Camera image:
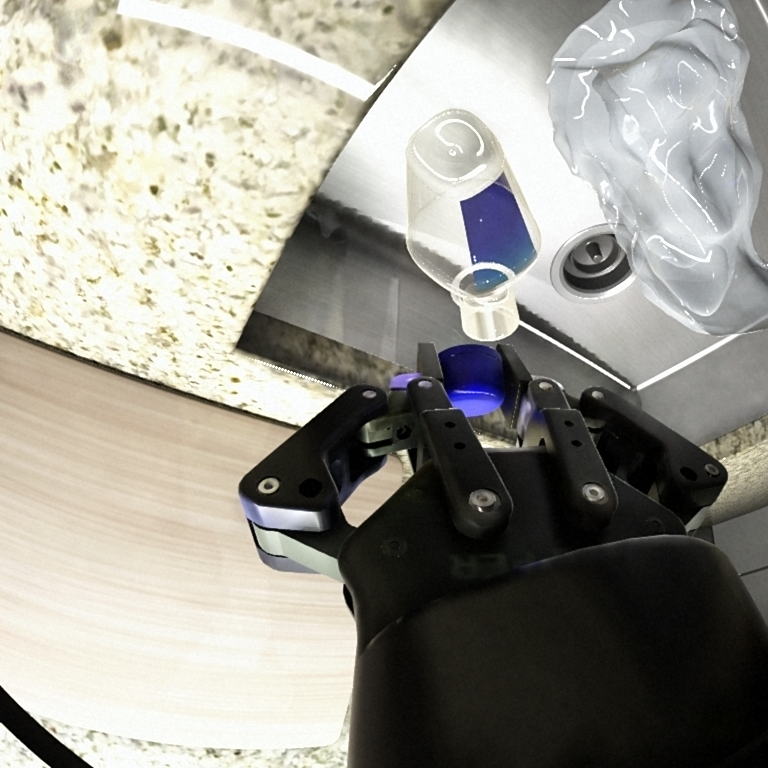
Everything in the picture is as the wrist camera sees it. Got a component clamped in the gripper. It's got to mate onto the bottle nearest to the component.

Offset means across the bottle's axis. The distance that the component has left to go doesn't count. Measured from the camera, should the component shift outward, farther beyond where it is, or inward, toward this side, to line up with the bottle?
Inward
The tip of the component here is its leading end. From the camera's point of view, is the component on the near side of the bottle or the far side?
The far side.
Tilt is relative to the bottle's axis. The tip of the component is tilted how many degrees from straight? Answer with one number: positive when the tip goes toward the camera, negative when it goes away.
+4.0°
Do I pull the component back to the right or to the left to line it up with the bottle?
right
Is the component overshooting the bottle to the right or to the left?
left
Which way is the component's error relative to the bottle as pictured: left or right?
Left
